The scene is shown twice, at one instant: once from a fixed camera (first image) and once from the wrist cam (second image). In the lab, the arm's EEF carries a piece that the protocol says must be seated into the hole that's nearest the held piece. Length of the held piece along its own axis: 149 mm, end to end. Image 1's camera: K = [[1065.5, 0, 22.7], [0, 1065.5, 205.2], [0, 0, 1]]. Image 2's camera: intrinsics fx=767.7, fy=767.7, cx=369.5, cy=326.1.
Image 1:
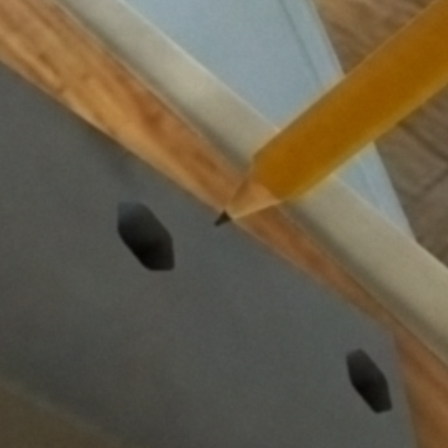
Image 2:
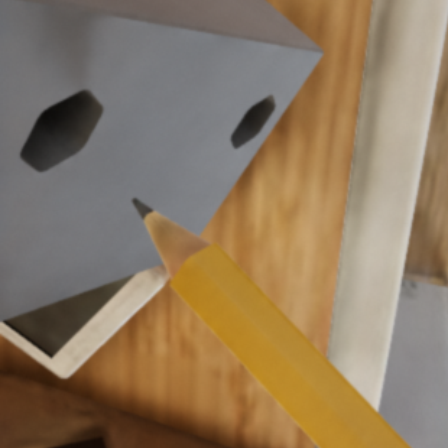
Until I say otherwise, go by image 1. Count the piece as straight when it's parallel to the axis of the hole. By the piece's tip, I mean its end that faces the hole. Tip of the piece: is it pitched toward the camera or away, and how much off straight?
Away, 6.4°
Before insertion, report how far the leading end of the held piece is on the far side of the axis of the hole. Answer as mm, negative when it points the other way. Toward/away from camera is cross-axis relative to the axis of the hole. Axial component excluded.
0
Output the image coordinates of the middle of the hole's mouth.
(146, 236)
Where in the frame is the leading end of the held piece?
(215, 225)
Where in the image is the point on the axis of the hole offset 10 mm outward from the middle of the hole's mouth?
(199, 201)
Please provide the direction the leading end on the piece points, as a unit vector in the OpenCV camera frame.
[-0.53, 0.54, 0.66]
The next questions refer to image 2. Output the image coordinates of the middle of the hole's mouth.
(63, 132)
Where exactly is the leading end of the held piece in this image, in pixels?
(133, 199)
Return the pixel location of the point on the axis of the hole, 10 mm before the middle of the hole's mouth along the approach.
(127, 188)
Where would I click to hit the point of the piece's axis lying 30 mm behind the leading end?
(301, 379)
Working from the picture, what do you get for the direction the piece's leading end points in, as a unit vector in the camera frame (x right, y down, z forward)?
[-0.68, -0.71, 0.17]
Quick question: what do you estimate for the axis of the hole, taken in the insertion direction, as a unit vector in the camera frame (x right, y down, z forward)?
[-0.75, -0.66, 0.05]
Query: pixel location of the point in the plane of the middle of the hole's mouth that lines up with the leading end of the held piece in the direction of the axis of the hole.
(73, 145)
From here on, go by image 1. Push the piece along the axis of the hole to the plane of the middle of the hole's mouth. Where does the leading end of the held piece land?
(163, 258)
